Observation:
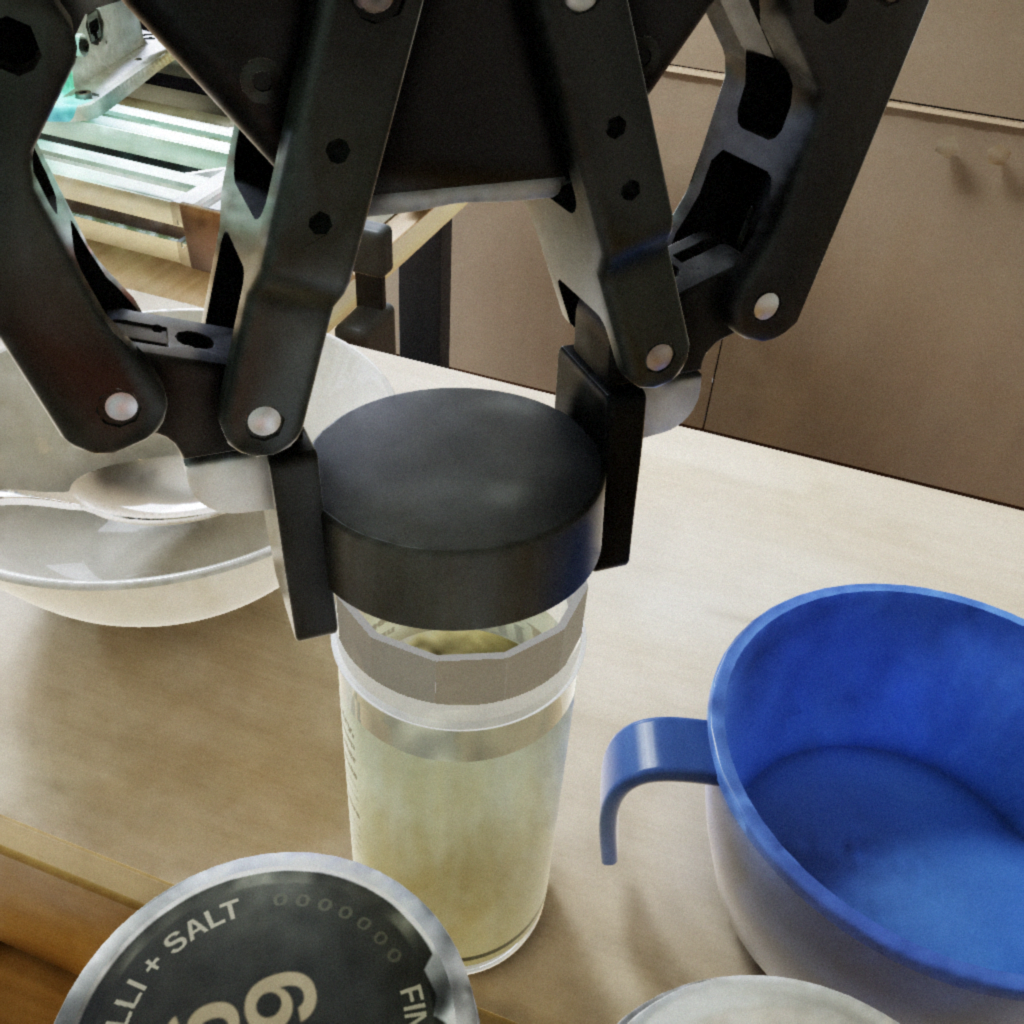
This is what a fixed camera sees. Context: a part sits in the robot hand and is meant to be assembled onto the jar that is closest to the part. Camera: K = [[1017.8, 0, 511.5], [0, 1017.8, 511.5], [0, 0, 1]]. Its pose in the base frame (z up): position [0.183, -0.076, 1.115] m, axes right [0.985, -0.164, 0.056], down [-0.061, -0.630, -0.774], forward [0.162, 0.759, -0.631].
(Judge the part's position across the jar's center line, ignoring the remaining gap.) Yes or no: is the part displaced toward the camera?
No

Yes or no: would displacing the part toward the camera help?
Yes

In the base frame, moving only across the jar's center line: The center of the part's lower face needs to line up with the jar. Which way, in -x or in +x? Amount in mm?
+x, 1 mm

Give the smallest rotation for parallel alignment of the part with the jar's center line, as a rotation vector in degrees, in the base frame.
[4, 2, 0]

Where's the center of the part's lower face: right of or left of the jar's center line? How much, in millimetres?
left, 1 mm

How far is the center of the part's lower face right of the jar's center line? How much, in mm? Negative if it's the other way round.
-1

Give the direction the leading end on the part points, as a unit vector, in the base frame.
[0.03, -0.07, -1.00]

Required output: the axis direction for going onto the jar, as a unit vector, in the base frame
[0.00, 0.00, -1.00]

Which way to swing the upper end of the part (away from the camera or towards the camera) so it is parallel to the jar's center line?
towards

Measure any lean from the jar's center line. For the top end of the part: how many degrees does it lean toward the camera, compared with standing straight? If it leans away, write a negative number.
-3.8°

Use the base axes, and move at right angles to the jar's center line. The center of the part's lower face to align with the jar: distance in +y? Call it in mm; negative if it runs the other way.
-2

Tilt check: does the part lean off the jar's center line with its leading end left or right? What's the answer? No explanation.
right

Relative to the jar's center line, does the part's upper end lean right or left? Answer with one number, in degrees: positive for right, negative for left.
-2.1

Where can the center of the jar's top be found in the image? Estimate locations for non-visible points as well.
(461, 568)

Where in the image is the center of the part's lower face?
(456, 533)

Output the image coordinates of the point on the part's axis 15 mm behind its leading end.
(454, 460)

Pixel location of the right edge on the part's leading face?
(602, 533)

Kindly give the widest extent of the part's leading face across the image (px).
292 px

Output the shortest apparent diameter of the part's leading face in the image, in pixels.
176 px

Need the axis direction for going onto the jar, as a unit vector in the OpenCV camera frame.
[-0.06, 0.77, 0.63]

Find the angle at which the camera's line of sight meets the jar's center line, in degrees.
47.6 degrees

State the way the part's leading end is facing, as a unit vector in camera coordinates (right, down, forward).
[-0.02, 0.82, 0.58]

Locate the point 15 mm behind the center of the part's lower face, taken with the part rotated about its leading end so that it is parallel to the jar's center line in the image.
(457, 464)

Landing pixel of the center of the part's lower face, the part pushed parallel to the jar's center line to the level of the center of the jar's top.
(455, 562)

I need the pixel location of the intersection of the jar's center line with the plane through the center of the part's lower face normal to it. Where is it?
(462, 538)

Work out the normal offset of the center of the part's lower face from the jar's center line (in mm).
2 mm
